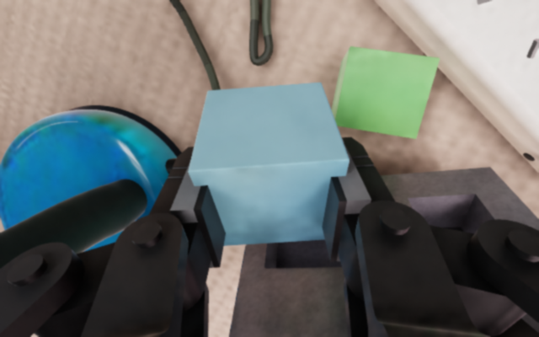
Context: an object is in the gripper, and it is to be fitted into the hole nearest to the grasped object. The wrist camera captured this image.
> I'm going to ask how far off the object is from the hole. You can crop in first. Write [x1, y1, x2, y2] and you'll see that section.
[120, 27, 430, 337]
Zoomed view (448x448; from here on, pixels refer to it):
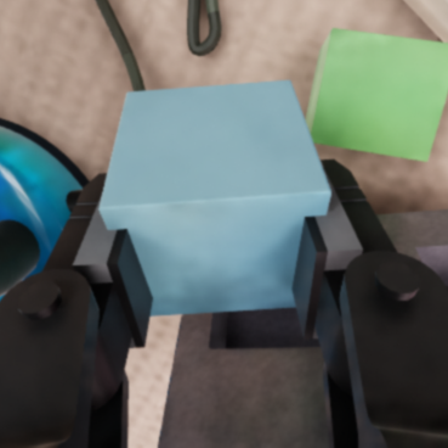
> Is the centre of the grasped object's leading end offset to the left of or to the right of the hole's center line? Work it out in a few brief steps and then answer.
Leading end at [221, 248], hole at [278, 289]
Gap along the axis ≈ 21.5 mm
Pushed straight in, it lands at [234, 301]
Its miss has a component of 45.0 px to the left
Scale that way ≈ 3.48 px/mm
Offset = 45.0 / 3.48 = 12.9 mm
Answer: Left
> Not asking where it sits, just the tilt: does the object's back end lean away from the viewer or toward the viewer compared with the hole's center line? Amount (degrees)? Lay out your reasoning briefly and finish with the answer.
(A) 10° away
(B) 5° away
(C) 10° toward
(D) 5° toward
Leading end at [221, 248]
30 mm back along its center line: [215, 156]
If it were straight, that would be at [195, 145]
The difference has a component of 12.7 px toward the viewer
At about 2.53 px/mm, that's 12.7 / 2.53 = 5.0 mm
Its back end leans asin(5.0 / 30) = 10° that way, so its leading end points away from the viewer
Answer: C
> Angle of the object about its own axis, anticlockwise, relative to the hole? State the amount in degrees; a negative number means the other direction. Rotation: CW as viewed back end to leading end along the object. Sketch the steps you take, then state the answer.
Across its leading end, its midline runs from [152, 253] to [291, 244]
Matched to the hole, that would run from [153, 247] to [292, 250]
So it's rolled about 6° anticlockwise
Answer: 6
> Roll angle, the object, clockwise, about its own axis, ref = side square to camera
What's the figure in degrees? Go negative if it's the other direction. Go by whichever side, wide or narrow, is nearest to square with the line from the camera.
0
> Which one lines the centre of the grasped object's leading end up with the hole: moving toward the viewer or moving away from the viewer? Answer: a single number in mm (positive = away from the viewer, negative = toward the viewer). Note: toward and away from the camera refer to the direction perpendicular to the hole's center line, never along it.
1.6
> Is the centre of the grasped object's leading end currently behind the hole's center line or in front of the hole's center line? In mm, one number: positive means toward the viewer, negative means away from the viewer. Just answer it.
1.6
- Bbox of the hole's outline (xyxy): [208, 240, 359, 349]
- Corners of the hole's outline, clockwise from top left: [219, 248], [334, 240], [359, 346], [208, 349]
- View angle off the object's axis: 36°
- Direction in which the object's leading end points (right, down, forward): [0.05, 0.67, 0.74]
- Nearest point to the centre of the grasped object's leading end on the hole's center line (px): [271, 235]
